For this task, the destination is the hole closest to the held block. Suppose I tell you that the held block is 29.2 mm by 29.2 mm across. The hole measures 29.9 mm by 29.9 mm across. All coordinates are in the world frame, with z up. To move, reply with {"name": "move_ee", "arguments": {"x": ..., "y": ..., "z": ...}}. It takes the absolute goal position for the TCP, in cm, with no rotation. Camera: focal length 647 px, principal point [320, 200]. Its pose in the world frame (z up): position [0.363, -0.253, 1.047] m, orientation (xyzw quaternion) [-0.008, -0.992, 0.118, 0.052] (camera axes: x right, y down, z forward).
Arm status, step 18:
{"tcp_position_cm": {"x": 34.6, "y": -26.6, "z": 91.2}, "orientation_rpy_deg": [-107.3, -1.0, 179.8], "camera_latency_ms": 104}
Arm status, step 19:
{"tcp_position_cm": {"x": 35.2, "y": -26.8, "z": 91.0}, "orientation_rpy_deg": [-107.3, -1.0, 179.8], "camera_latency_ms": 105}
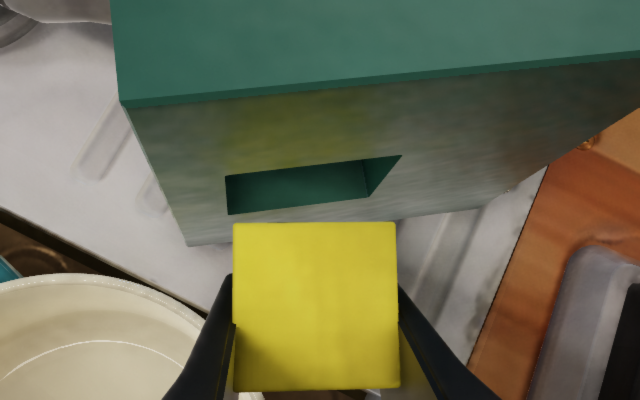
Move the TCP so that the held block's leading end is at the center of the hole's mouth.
{"name": "move_ee", "arguments": {"x": 35.3, "y": -27.4, "z": 92.0}}
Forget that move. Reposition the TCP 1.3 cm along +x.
{"name": "move_ee", "arguments": {"x": 36.5, "y": -26.8, "z": 91.0}}
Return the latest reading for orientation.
[-107.3, -1.0, 179.8]
